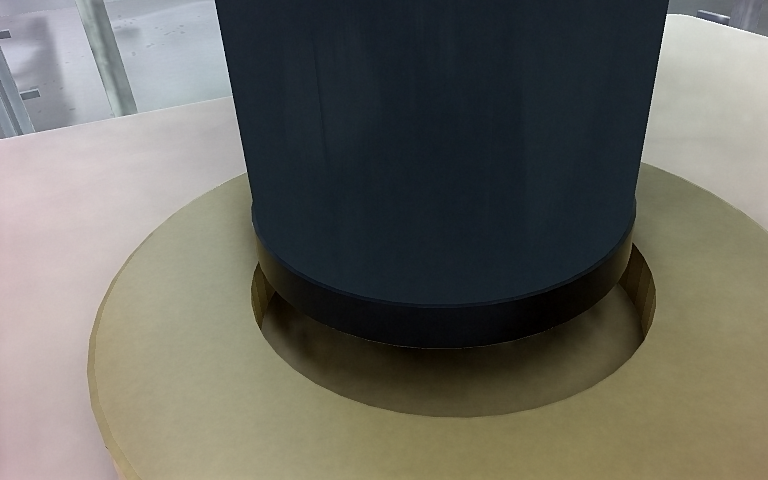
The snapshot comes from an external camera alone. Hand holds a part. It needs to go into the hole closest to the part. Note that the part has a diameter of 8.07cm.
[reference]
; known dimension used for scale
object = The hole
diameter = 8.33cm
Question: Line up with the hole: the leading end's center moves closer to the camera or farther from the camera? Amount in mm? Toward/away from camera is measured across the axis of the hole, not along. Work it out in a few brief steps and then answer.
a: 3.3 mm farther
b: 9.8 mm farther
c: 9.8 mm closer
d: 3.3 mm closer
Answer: Leading end at (439, 224), hole at (447, 265)
Gap along the axis ≈ 4.2 mm
Pushed straight in, it lands at (439, 240)
Its miss has a component of 25.1 px farther from the camera
Scale that way ≈ 2.56 px/mm
Offset = 25.1 / 2.56 = 9.8 mm
So: c
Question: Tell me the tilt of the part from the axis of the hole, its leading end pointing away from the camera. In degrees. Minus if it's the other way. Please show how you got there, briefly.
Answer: Leading end at (439, 224)
30 mm back along its center line: (437, 97)
If it were straight, that would be at (438, 96)
The difference has a component of 1.4 px closer to the camera
At about 1.83 px/mm, that's 1.4 / 1.83 = 0.8 mm
Its tail end leans asin(0.8 / 30) = 2° that way, so its leading end points farther from the camera
So: 2
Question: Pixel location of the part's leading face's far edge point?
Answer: (440, 144)
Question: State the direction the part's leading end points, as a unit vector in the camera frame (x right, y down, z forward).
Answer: [0.06, 0.82, 0.57]
